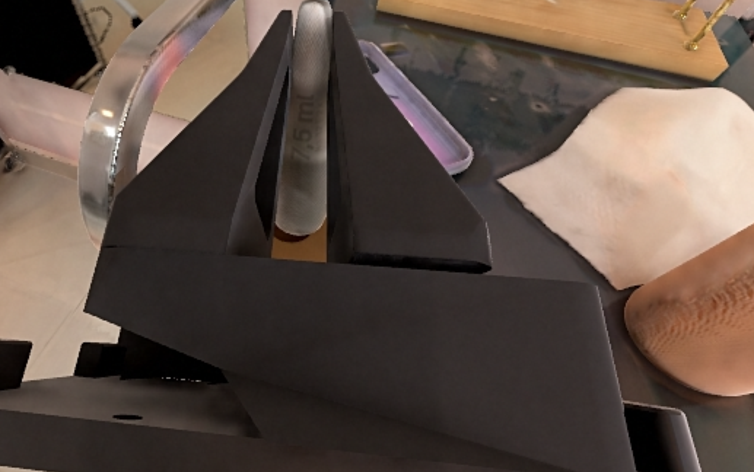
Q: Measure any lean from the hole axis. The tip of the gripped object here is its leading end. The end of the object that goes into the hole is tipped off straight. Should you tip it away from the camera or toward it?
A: away

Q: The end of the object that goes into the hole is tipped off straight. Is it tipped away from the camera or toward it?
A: toward

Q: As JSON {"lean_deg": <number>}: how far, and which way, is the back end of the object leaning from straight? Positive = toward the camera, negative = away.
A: {"lean_deg": -8}

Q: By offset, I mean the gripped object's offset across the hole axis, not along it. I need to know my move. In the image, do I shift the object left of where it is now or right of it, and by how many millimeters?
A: Left of it, 3 mm

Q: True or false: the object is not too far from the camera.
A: True
